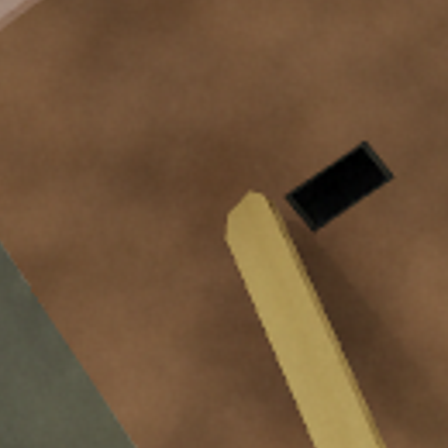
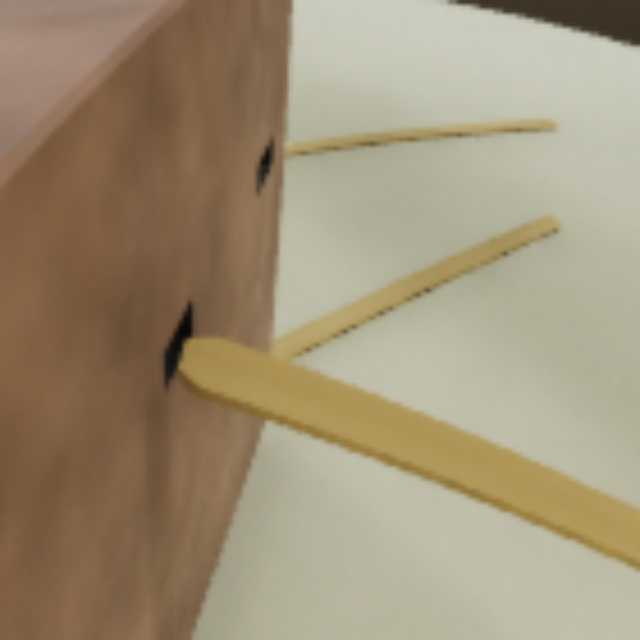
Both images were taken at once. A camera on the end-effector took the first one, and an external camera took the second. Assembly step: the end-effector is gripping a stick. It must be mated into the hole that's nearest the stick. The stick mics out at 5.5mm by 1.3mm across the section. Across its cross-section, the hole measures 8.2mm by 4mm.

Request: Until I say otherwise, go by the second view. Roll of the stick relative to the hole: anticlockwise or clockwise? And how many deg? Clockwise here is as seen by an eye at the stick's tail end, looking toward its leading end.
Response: 11 deg anticlockwise

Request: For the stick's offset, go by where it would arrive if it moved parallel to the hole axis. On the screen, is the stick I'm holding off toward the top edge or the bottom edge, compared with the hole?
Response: bottom

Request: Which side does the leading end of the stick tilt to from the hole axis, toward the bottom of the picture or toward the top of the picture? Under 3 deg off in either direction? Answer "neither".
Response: Up

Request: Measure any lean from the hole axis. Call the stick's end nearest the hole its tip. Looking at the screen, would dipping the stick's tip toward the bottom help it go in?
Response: Yes

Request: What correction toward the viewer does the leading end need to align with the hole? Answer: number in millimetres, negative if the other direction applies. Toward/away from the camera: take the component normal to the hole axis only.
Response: -8.9

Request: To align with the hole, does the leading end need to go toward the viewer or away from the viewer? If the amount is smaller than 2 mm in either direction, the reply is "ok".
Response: Away

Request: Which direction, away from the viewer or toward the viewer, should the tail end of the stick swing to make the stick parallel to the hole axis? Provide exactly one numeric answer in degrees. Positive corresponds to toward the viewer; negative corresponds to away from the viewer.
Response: +15
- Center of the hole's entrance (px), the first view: (339, 186)
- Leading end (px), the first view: (244, 206)
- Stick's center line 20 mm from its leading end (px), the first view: (300, 334)
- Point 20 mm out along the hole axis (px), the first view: (346, 286)
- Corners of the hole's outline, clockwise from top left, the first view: (291, 195), (362, 146), (387, 178), (316, 226)
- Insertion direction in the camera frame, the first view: [-0.08, -0.58, 0.81]
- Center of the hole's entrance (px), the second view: (179, 342)
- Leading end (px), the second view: (180, 357)
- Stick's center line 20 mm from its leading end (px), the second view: (409, 440)
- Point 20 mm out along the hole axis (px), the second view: (401, 387)
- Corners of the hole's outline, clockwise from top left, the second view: (191, 299), (191, 334), (166, 387), (165, 352)
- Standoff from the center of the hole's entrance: 2.3 mm
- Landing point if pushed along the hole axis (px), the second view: (152, 352)
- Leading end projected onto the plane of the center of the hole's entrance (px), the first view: (244, 195)
